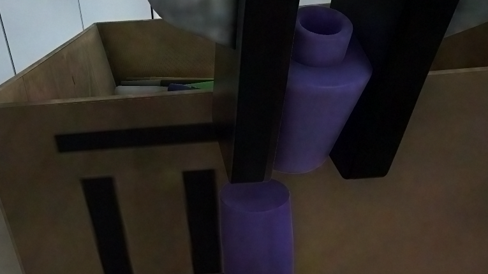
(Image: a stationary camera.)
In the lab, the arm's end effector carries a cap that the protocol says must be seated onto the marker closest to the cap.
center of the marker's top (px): (254, 192)
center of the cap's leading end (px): (286, 142)
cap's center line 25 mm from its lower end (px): (322, 26)
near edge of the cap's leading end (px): (284, 175)
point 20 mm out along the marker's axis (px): (252, 107)
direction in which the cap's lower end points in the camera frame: [-0.03, 0.65, 0.76]
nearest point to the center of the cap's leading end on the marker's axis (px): (252, 128)
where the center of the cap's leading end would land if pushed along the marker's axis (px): (285, 210)

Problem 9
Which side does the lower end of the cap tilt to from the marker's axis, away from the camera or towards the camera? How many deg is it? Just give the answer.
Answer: away, 24°

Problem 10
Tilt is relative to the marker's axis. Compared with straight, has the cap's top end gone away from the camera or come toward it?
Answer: Toward

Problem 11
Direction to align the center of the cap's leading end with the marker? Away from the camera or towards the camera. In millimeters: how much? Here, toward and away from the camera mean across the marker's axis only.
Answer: away, 7.1 mm

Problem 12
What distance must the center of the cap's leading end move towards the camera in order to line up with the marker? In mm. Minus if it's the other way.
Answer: -7.1

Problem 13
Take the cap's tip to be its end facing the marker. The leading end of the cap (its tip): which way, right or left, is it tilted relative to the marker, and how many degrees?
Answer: Left, 10°
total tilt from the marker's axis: 26°
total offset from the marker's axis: 9.6 mm
